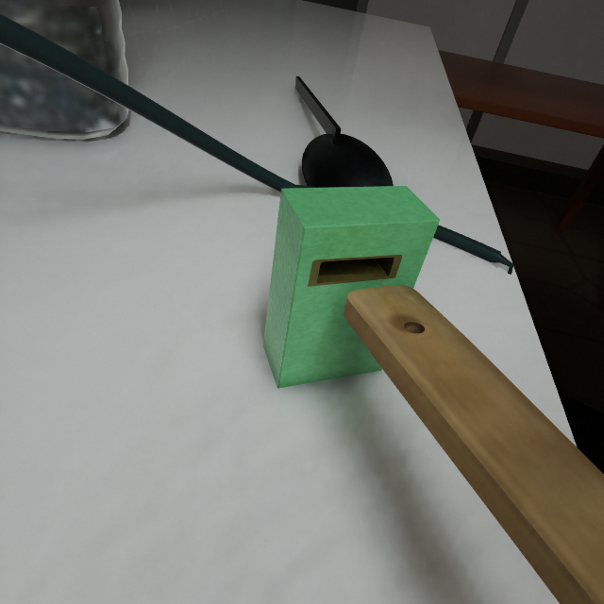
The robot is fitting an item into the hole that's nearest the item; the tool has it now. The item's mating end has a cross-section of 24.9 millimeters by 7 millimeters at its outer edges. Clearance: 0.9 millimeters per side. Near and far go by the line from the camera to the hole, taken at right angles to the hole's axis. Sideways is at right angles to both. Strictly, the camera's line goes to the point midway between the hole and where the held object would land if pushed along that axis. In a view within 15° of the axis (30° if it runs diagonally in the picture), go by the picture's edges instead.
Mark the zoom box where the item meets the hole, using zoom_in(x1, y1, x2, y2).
zoom_in(210, 180, 530, 500)
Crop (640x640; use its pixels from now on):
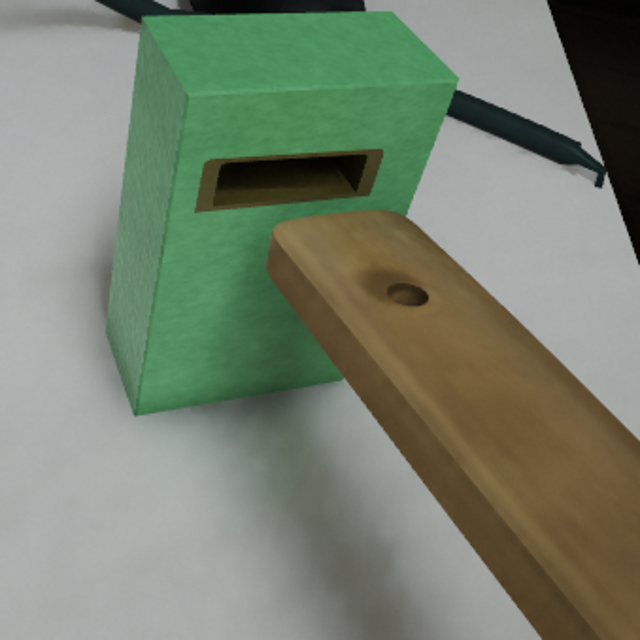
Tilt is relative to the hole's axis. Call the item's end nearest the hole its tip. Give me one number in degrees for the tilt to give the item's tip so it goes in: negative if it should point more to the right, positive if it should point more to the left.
-6°
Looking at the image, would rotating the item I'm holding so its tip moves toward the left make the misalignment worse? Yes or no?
Yes
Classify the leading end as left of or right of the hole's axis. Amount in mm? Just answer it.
right, 0.3 mm
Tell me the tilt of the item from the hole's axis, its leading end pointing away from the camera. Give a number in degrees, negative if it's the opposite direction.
5
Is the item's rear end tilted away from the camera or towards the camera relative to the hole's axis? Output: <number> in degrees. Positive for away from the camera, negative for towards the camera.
-5
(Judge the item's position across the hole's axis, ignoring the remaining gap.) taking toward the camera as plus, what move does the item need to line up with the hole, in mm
+4.8 mm
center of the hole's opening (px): (291, 178)
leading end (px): (326, 228)
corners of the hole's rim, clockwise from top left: (220, 163), (369, 151), (356, 192), (212, 206)
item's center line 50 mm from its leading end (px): (529, 455)
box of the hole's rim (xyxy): [212, 151, 369, 206]
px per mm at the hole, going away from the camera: 4.3
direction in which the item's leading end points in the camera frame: [-0.35, -0.55, 0.76]
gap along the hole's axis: 9.0 mm
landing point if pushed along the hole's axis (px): (304, 194)
